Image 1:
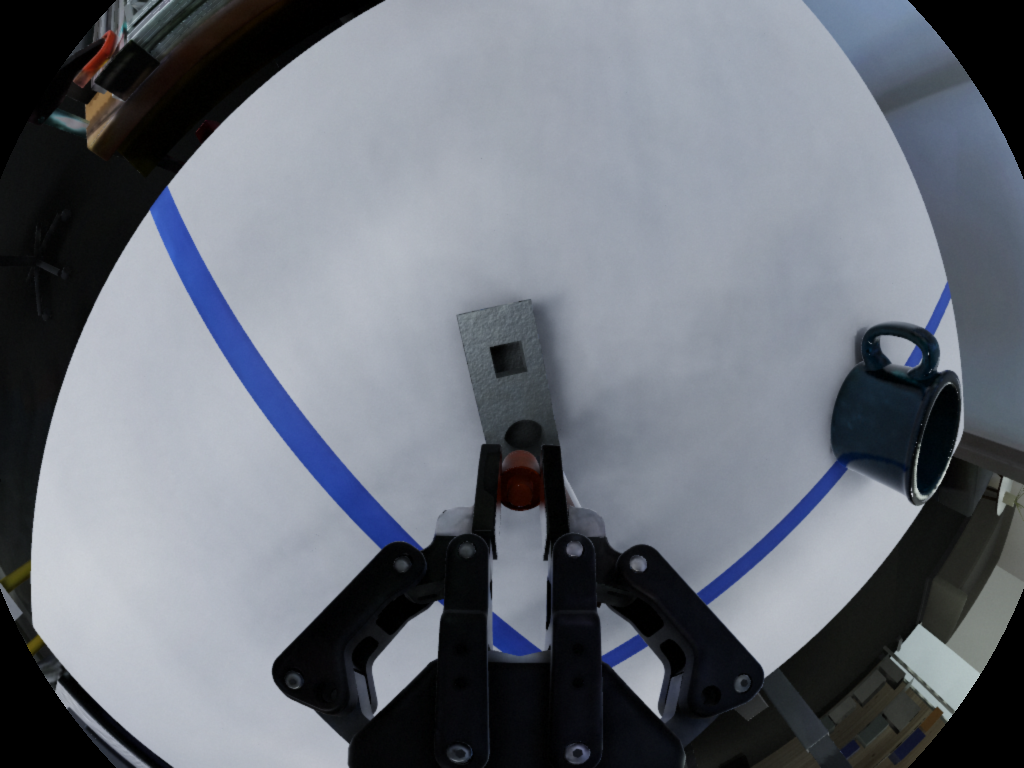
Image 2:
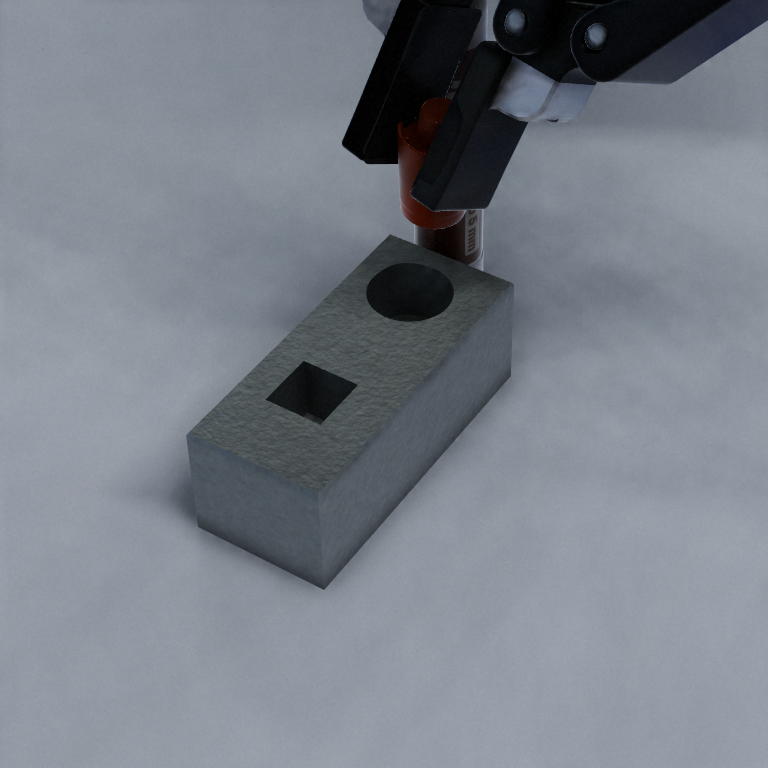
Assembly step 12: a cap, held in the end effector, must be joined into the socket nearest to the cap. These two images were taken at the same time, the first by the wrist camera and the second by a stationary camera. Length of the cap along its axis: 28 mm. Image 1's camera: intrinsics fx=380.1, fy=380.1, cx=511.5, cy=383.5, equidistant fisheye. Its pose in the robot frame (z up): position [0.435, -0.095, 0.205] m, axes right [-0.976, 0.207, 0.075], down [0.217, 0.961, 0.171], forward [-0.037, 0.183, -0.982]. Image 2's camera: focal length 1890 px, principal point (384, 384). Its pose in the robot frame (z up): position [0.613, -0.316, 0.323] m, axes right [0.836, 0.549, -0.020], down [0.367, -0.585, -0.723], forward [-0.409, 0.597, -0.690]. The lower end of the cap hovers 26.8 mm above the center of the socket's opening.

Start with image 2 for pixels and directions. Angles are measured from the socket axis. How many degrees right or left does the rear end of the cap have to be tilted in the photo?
4° left.
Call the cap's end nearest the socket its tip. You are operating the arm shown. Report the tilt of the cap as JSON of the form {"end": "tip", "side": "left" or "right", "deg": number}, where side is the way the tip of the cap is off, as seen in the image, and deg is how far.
{"end": "tip", "side": "left", "deg": 4}
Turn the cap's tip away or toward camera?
toward
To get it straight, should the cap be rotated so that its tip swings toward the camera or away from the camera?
Toward the camera
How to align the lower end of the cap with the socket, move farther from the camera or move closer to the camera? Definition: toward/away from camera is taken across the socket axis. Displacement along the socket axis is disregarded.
Farther
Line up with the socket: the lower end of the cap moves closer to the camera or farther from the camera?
Farther
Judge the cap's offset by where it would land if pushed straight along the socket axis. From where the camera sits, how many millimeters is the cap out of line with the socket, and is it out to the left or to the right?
5.6 mm, to the right
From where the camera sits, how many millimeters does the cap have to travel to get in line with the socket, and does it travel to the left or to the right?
5.6 mm, to the left
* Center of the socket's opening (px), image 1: (526, 440)
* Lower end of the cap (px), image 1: (520, 466)
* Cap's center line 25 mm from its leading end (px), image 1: (520, 491)
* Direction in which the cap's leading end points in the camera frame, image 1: [0.02, -0.16, 0.99]
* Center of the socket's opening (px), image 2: (409, 291)
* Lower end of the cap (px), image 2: (433, 206)
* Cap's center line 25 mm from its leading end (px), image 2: (440, 121)
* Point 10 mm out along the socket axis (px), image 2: (409, 259)
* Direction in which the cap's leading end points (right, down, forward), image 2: [-0.04, 0.67, 0.74]
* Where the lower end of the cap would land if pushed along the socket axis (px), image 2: (433, 296)
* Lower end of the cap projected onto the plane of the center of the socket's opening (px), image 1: (515, 445)
